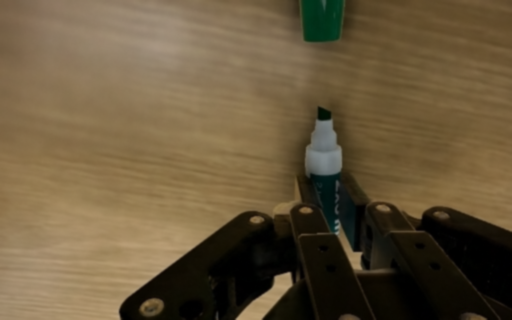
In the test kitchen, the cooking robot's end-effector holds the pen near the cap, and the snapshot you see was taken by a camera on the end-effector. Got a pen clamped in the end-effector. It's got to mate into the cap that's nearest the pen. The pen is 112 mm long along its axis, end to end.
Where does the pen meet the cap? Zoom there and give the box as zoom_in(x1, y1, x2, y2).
zoom_in(280, 10, 440, 170)
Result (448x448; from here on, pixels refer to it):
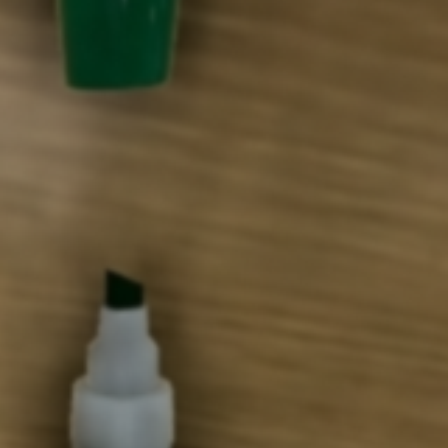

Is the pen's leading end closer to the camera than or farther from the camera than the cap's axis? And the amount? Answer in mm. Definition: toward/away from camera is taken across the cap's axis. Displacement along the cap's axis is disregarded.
Unclear from this view: somewhere between 11.0 mm closer and 6.0 mm farther. I'd look again from closer, or from another side.

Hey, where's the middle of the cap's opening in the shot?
(116, 83)

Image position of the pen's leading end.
(118, 269)

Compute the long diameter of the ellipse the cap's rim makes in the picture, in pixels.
92 px

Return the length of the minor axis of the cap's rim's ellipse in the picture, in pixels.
9 px

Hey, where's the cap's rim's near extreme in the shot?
(116, 88)

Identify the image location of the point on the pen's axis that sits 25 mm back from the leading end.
(115, 417)

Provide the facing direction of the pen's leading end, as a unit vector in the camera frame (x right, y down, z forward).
[-0.05, -0.94, -0.33]

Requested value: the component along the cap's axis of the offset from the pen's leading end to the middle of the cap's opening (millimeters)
27.9 mm

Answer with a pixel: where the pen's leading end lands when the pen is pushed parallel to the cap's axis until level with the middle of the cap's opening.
(121, 85)

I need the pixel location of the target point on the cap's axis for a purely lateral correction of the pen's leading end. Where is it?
(114, 265)

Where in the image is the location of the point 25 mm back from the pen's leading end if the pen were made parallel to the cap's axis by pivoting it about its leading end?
(116, 411)
